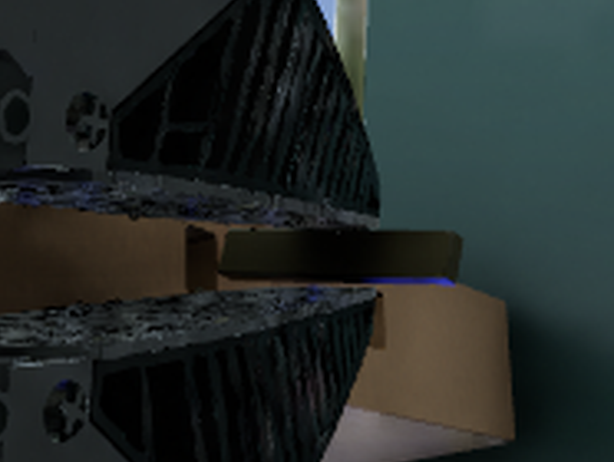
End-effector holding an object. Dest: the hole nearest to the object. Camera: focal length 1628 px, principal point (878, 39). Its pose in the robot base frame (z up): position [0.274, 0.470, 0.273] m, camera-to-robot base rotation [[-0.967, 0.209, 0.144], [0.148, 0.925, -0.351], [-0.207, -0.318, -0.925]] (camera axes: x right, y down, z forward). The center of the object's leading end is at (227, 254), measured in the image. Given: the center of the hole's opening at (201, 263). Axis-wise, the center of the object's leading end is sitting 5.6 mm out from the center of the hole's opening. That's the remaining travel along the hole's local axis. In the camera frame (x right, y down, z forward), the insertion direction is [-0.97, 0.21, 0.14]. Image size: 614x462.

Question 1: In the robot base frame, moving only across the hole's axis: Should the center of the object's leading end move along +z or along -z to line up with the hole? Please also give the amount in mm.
-z, 3.1 mm
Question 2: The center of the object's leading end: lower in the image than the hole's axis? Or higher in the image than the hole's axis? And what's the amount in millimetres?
higher, 0.4 mm
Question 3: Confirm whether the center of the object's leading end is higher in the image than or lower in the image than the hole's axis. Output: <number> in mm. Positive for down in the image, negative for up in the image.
-0.4
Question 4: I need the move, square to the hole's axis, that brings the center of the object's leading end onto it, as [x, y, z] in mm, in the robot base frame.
[0.0, -0.6, -3.1]
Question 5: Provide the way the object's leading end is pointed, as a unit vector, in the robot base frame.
[0.98, -0.20, 0.02]
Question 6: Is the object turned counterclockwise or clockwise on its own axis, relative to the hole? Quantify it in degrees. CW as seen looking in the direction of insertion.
Can't tell exactly from this view: somewhere between 10° clockwise and 18° counterclockwise. A closer look or another angle would help.
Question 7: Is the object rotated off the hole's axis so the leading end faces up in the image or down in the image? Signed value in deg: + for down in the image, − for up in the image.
-11
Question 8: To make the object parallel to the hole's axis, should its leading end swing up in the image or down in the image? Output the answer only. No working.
down
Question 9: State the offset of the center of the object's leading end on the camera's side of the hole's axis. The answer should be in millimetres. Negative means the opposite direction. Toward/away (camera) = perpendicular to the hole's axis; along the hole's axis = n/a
3.1
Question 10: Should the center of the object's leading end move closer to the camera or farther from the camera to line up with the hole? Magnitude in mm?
farther, 3.1 mm
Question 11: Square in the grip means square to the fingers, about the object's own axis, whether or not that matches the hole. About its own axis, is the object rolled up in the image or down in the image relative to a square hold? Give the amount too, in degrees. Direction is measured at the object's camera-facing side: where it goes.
Can't tell exactly from this view: probably between 36° up and 8° up. I'd look again from closer, or from another side.
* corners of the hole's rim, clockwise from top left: (185, 222), (216, 233), (217, 303), (185, 294)
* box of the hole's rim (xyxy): [185, 222, 217, 303]
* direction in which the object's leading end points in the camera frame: [-0.98, 0.01, 0.19]
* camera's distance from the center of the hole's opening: 22.3 cm
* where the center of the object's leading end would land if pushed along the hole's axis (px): (187, 263)
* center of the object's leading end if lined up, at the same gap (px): (242, 254)
